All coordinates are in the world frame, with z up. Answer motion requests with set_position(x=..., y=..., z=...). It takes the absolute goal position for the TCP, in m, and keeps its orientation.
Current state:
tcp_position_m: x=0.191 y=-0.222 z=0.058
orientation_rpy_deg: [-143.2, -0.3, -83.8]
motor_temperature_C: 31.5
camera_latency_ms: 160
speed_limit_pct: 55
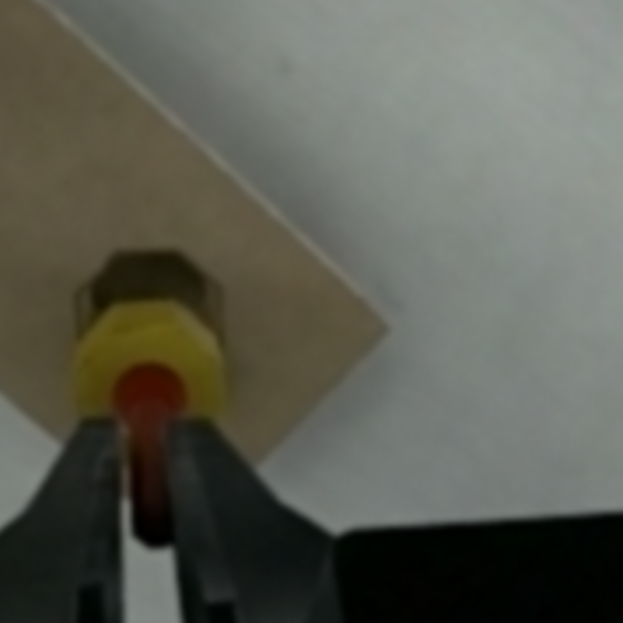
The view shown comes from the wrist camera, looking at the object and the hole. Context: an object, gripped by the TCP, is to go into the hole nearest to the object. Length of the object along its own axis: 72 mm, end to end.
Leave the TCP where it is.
set_position(x=0.191, y=-0.222, z=0.058)
